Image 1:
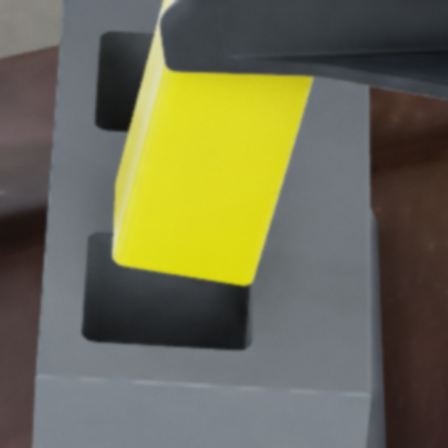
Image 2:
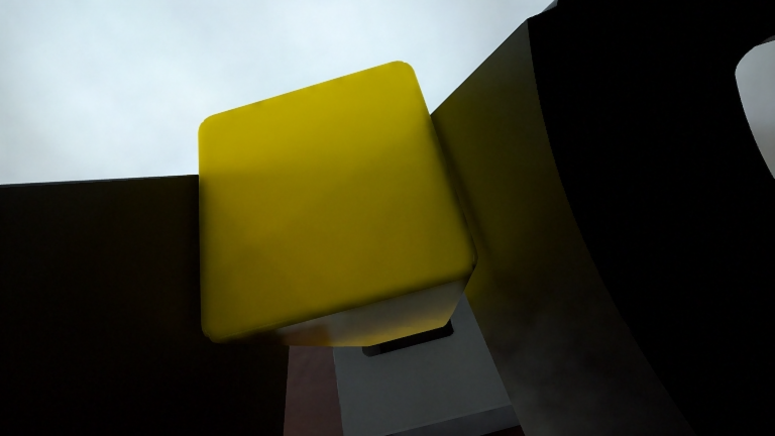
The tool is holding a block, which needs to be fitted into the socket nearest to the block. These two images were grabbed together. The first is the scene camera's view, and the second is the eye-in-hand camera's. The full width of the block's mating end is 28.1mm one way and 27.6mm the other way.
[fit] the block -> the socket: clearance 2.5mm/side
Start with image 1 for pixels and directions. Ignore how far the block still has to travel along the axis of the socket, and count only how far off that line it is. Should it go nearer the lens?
Yes
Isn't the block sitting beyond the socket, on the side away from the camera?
Yes
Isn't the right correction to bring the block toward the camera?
Yes
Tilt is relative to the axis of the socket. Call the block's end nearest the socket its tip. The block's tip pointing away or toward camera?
toward
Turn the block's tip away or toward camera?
away
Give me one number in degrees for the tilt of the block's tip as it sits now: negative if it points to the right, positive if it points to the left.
+8°
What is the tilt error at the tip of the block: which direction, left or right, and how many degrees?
Left, 8°
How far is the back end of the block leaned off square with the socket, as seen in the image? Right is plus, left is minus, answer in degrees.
8°
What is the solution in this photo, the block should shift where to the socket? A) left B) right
A
